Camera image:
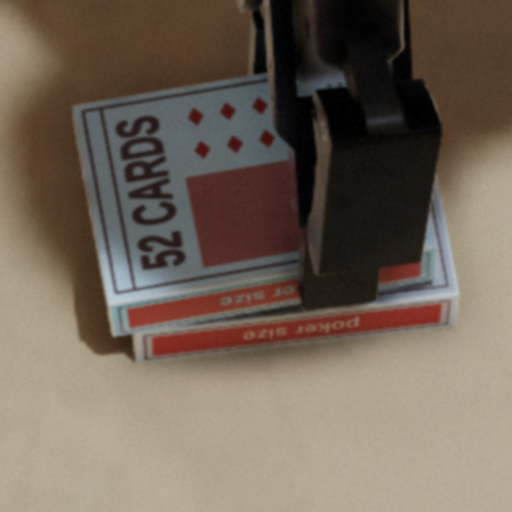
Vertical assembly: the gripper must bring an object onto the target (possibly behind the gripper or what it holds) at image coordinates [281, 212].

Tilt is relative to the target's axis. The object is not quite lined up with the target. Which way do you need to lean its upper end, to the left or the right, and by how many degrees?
To the right, 2°
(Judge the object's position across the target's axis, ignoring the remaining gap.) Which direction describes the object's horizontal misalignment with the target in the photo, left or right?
Left
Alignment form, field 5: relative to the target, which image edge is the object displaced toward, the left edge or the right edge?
Left edge
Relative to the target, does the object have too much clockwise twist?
No.
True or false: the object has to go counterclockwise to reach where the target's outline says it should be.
False.
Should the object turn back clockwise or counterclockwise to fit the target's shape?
clockwise
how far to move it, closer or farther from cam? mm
farther, 0.8 mm
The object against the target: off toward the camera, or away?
toward the camera
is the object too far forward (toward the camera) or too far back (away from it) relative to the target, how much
too far forward, 0.8 mm
